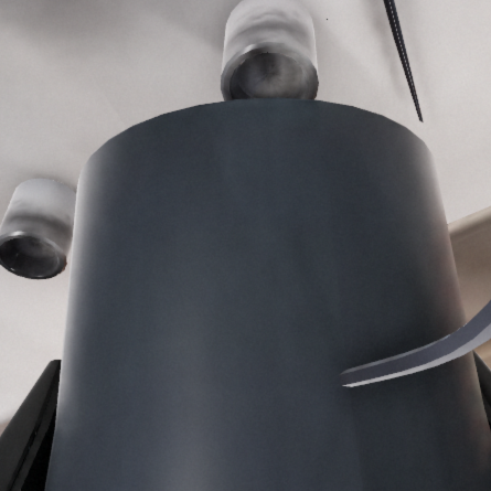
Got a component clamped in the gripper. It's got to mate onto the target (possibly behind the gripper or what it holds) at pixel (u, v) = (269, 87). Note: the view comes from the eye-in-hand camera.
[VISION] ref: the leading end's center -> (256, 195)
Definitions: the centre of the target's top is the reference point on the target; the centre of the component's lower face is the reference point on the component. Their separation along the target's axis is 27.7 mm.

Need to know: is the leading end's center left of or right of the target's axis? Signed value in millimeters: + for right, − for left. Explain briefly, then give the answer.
Leading end at (256, 195), target at (269, 87)
Gap along the axis ≈ 27.7 mm
Pushed straight on, it lands at (258, 89)
Its miss has a component of 10.2 px left
Scale that way ≈ 5.53 px/mm
Offset = 10.2 / 5.53 = 1.8 mm
Answer: -1.8
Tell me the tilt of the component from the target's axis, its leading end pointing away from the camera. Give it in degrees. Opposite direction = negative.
-21
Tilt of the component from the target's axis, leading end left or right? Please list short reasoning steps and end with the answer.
Leading end at (256, 195)
30 mm back along its center line: (266, 401)
If it were straight, that would be at (251, 372)
The difference has a component of 15.6 px right
At about 8.0 px/mm, that's 15.6 / 8.0 = 2.0 mm
Its rear end leans asin(2.0 / 30) = 4° that way, so its leading end points left
Answer: Left
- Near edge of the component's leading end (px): (261, 96)
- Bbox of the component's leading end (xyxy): [77, 97, 436, 254]
